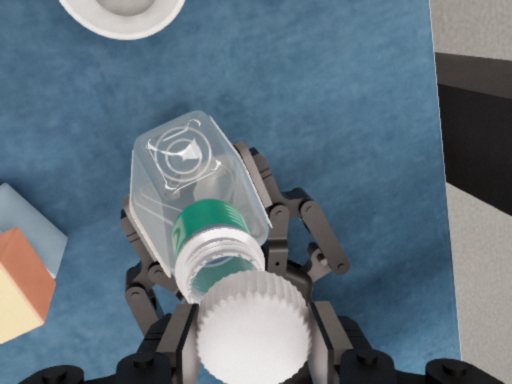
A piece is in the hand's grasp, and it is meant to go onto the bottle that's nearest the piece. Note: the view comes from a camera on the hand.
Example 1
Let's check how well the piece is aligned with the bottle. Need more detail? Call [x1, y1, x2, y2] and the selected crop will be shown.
[170, 180, 360, 370]
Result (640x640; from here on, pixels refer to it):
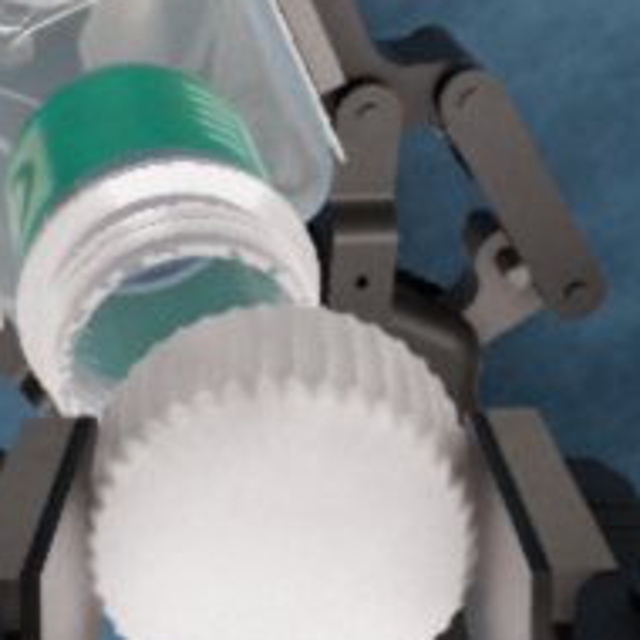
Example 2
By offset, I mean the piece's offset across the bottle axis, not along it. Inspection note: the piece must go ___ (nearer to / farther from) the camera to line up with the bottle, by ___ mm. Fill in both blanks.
Farther from, 2.2 mm
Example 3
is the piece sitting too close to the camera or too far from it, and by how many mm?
too close to the camera, 2.2 mm
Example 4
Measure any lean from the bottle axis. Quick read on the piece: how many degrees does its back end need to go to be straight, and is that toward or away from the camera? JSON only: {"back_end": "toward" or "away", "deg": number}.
{"back_end": "away", "deg": 4}
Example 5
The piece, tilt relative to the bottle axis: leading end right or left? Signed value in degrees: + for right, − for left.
12
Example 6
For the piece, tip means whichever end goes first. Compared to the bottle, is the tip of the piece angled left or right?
Right.
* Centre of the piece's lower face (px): [279, 463]
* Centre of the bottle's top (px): [192, 363]
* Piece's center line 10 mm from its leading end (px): [280, 528]
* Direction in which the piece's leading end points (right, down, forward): [-0.01, -0.35, 0.94]
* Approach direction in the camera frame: [-0.24, -0.34, 0.91]
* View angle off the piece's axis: 36°
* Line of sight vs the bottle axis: 33°
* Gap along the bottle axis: 25.5 mm
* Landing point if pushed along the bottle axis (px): [227, 331]
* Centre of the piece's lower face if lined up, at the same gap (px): [238, 499]
